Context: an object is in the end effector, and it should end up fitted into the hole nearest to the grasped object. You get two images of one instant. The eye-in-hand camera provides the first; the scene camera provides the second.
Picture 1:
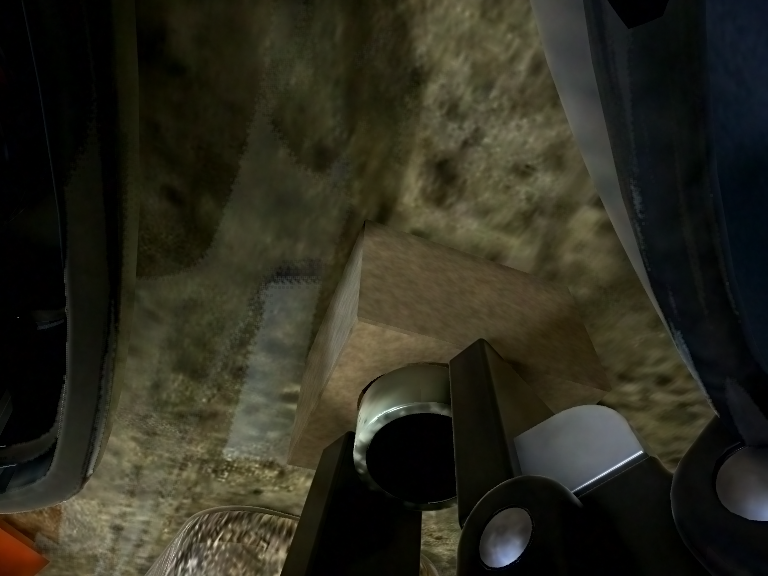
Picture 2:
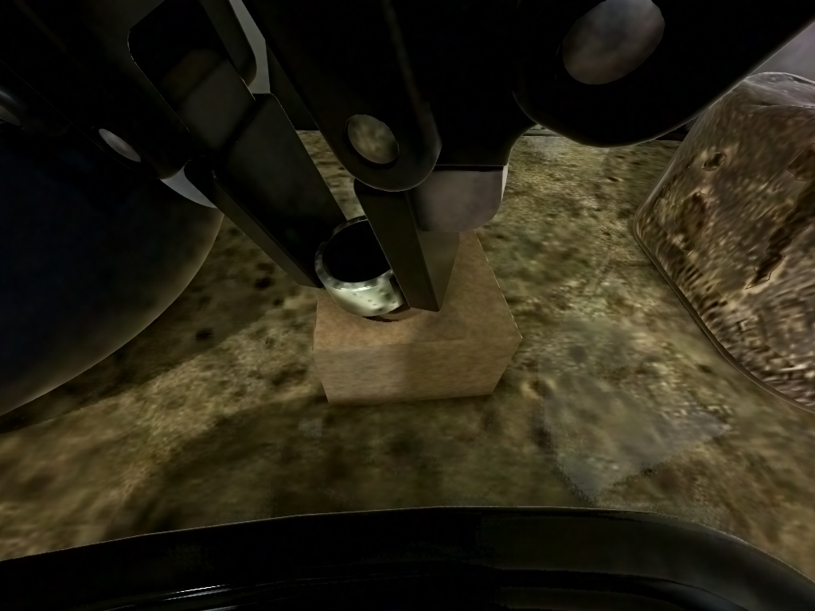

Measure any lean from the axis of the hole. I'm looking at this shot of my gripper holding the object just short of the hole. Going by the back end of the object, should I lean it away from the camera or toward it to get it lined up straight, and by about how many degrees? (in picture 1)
Away from the camera, 16°

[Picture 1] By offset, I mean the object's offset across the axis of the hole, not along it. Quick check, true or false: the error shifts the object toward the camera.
True
